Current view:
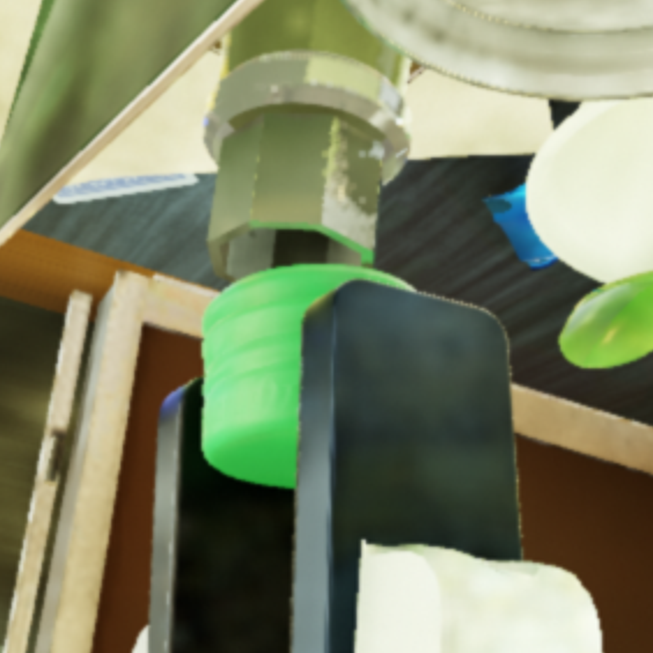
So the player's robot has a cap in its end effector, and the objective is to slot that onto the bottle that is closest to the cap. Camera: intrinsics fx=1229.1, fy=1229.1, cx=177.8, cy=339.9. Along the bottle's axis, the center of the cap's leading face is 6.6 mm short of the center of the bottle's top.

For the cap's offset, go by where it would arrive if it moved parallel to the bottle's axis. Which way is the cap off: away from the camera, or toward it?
toward
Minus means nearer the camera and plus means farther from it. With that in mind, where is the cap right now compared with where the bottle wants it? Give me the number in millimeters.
-2.7 mm
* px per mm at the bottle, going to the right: 8.5
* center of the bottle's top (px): [291, 263]
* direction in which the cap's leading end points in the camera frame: [0.03, -0.93, 0.37]
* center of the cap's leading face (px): [316, 306]
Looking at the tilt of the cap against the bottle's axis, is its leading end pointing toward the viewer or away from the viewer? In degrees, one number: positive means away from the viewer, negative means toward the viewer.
-3
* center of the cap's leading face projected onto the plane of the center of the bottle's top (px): [322, 255]
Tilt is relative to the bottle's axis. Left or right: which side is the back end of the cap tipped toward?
Right
